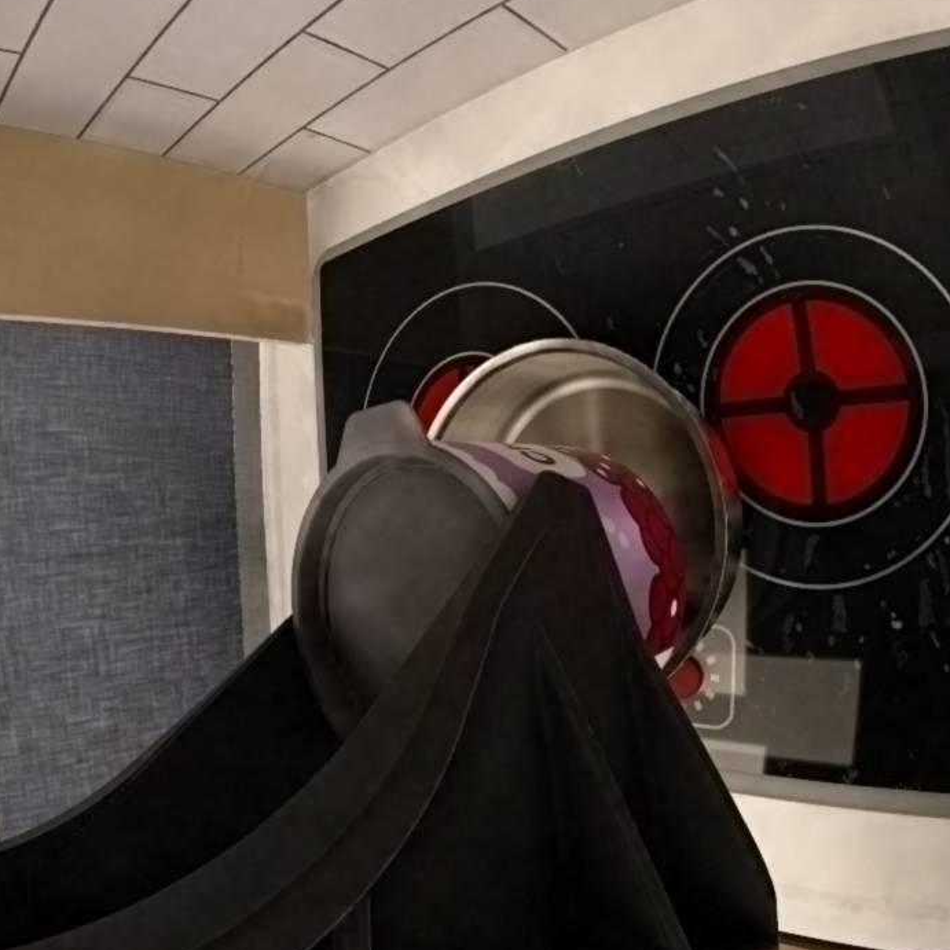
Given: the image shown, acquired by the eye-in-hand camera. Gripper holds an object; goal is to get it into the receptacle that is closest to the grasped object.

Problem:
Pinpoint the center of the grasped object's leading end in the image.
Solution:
(562, 582)
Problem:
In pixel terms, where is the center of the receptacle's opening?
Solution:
(544, 530)
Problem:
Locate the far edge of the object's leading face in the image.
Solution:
(463, 595)
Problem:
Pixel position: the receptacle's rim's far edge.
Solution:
(416, 554)
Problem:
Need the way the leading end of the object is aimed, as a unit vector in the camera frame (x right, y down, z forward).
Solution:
[0.75, -0.04, 0.66]
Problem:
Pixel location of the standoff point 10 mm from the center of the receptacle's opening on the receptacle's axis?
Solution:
(521, 533)
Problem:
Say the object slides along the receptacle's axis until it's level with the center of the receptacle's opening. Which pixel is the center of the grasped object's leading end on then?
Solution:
(584, 577)
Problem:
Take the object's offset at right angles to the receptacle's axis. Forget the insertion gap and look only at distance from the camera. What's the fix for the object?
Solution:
Move it away from the camera.
